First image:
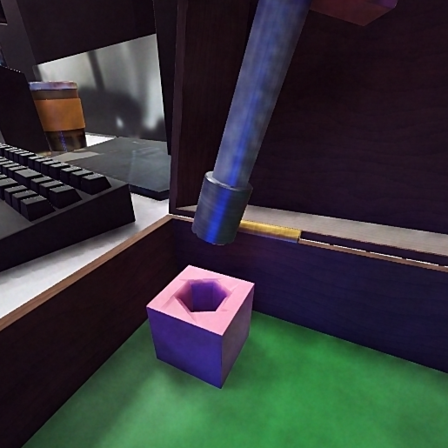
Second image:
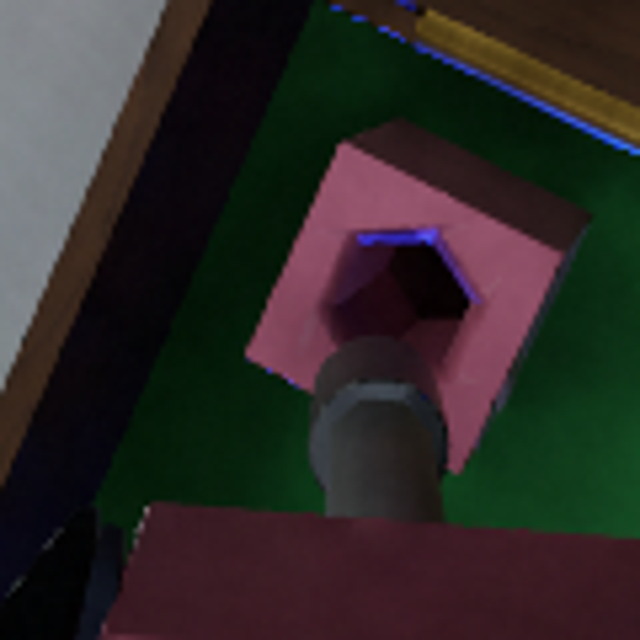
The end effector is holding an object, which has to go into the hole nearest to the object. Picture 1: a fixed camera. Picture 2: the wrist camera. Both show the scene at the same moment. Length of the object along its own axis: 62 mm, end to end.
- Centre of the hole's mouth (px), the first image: (202, 294)
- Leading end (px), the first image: (212, 233)
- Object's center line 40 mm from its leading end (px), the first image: (277, 25)
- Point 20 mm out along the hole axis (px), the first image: (200, 238)
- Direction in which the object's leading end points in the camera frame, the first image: [-0.23, 0.77, 0.59]
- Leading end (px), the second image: (376, 397)
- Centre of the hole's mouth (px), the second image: (399, 307)
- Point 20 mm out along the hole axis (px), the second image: (347, 356)
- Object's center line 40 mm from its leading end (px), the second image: (387, 584)
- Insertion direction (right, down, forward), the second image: [0.26, -0.02, 0.97]
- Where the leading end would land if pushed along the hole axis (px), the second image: (432, 336)
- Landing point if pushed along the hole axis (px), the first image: (213, 300)
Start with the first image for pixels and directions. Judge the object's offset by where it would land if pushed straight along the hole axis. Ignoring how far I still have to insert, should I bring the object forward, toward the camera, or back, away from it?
I should bring it back.
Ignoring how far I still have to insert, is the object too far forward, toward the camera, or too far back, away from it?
It's too far forward.
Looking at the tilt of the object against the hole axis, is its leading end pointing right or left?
Left
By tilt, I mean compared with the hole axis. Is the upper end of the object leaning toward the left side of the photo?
No
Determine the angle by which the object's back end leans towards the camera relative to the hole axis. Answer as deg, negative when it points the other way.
+1
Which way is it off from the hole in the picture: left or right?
Right
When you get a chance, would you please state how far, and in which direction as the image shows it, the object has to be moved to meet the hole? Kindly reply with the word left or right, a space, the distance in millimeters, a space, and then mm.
left 3 mm
